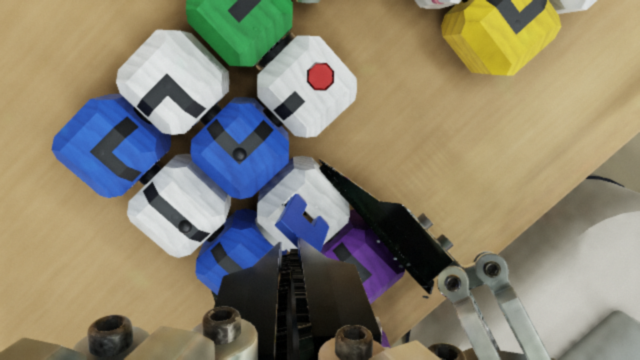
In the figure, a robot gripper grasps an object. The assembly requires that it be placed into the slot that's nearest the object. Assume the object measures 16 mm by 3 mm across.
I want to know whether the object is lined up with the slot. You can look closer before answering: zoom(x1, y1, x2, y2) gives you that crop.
zoom(250, 140, 370, 260)
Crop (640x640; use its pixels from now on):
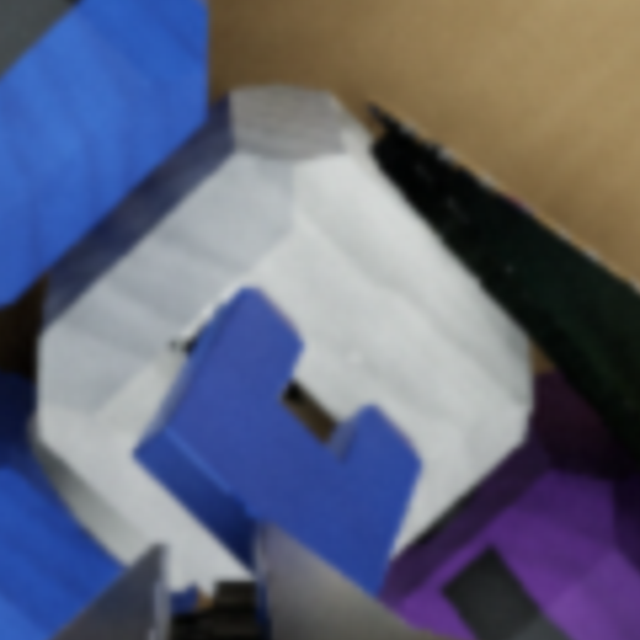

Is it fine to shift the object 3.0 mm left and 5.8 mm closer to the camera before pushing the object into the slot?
Not yet. That move goes the wrong way. Tilt the object's tail end 15.6° right and 4.3° closer to the camera, pivoting on its leading end. Move the object 3.0 mm left and 5.8 mm farther from the camera. Then slide it straight in.

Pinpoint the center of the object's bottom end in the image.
x=329, y=367

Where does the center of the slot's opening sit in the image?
x=289, y=415

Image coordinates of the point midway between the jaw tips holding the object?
x=223, y=533

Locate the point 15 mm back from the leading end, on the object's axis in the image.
x=278, y=480

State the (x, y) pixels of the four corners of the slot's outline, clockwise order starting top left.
x=180, y=350, x=223, y=310, x=396, y=479, x=354, y=517

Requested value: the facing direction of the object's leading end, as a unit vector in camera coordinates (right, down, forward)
[0.18, -0.37, 0.91]

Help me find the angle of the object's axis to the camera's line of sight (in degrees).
28.1

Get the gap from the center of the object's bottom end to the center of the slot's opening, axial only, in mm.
8.1

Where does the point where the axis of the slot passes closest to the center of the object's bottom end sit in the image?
x=295, y=460

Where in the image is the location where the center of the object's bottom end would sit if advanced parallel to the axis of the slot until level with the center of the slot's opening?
x=321, y=327
